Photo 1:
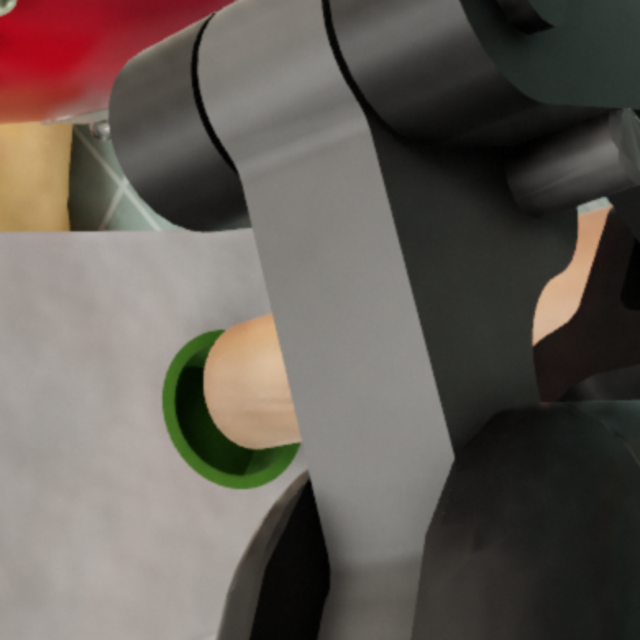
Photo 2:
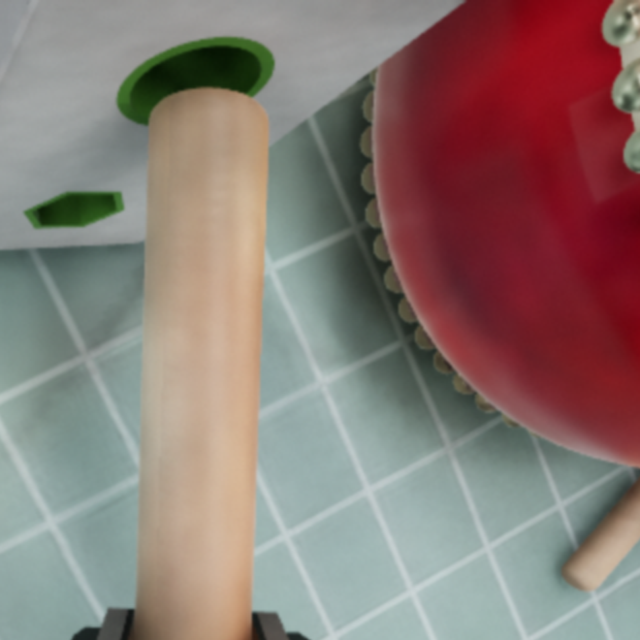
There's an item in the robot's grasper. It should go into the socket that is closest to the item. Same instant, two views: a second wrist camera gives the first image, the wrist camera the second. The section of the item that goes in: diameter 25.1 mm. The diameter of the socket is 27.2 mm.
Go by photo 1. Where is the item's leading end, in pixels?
[244, 387]
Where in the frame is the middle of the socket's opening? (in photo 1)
[236, 406]
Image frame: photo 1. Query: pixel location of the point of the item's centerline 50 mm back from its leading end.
[441, 337]
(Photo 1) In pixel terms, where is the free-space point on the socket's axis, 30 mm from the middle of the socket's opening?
[322, 354]
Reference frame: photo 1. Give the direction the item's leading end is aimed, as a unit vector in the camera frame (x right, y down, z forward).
[-0.80, 0.31, 0.51]
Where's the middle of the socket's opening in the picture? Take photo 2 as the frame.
[195, 87]
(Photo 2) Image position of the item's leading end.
[209, 109]
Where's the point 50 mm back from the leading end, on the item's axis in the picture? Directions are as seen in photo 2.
[201, 357]
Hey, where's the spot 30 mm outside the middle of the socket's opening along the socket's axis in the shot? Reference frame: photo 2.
[223, 238]
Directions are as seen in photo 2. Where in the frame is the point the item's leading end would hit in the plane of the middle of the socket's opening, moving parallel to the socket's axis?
[205, 88]
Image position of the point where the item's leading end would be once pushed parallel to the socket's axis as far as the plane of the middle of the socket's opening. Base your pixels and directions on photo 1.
[234, 393]
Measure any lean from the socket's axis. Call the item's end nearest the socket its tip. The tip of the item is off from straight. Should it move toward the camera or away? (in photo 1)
away
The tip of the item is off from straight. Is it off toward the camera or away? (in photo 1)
toward
